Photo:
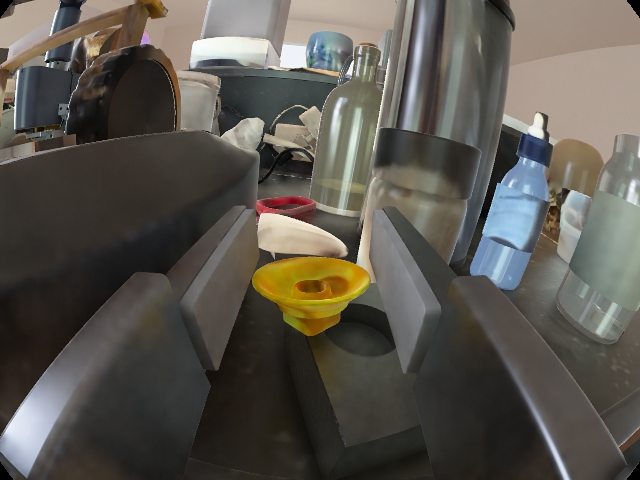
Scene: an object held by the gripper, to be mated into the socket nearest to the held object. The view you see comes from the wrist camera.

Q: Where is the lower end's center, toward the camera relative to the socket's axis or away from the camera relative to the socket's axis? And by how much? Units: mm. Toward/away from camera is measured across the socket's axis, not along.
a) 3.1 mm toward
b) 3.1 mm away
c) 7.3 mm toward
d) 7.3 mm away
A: c
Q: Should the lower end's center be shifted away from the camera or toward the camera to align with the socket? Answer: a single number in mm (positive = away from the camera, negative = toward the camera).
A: 7.3
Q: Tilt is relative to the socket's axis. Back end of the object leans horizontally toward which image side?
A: Left
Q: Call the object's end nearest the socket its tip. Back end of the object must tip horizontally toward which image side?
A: Right
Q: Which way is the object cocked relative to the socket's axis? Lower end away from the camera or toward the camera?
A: Toward
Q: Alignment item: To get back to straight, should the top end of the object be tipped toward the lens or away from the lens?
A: The top end should be tipped 7° toward the lens.
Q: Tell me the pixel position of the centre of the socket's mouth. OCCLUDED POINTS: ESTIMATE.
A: (362, 327)
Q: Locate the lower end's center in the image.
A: (311, 320)
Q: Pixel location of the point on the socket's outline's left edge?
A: (323, 318)
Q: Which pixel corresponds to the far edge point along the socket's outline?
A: (365, 304)
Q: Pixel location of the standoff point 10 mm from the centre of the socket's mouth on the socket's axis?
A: (369, 305)
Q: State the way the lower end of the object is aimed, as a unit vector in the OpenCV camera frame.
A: [-0.01, 0.97, 0.25]
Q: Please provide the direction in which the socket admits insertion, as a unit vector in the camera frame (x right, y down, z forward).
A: [-0.14, 0.91, 0.38]
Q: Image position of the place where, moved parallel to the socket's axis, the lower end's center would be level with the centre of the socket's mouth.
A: (310, 328)
